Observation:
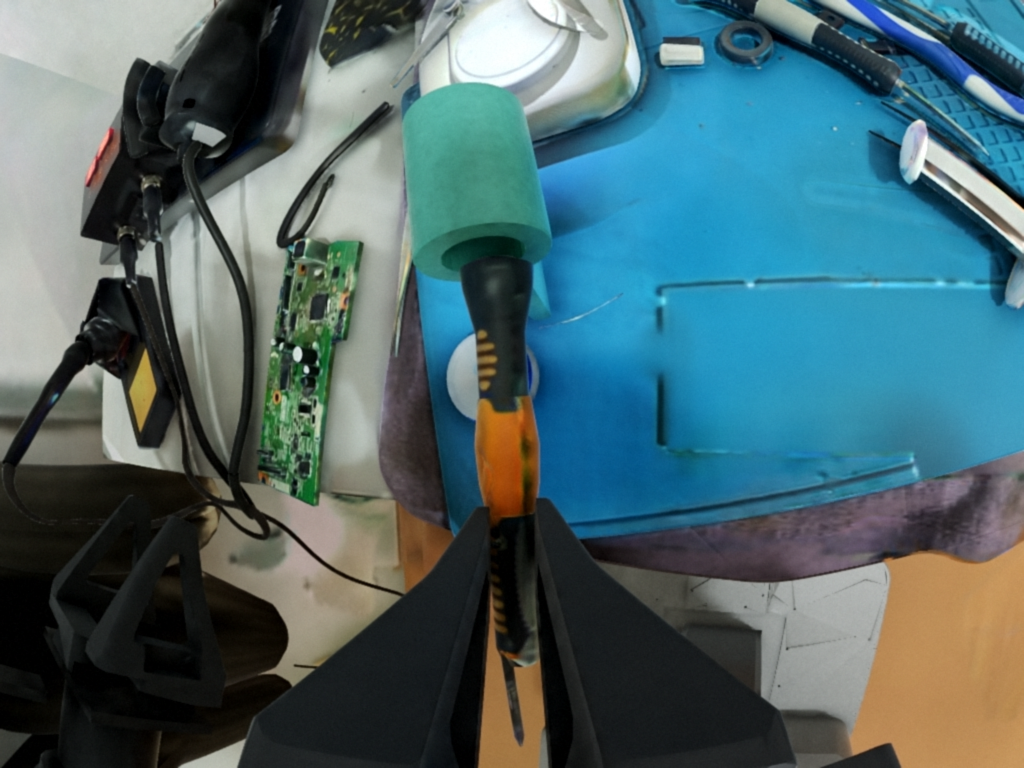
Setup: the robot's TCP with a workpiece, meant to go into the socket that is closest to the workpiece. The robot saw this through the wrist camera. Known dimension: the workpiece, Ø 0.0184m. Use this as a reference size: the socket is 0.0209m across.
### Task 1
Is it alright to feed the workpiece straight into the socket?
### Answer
No. Swing the workpiece's back end 5° right and 6° closer to the camera, pivoting on its leading end. Shift the workpiece 2.9 mm left and 1.6 mm closer to the camera. Then slide it straight in.
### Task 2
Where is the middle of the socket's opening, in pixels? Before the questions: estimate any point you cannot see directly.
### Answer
(483, 255)
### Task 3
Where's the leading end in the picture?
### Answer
(496, 261)
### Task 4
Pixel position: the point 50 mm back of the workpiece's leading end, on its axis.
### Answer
(508, 466)
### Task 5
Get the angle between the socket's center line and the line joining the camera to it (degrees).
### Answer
66°
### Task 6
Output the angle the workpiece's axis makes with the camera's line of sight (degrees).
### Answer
73°
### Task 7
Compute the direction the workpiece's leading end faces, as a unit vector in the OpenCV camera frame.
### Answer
[-0.06, -1.00, 0.04]
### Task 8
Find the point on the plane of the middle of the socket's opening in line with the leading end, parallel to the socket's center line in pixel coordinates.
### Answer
(495, 256)
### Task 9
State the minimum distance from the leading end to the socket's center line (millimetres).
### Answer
3.3 mm
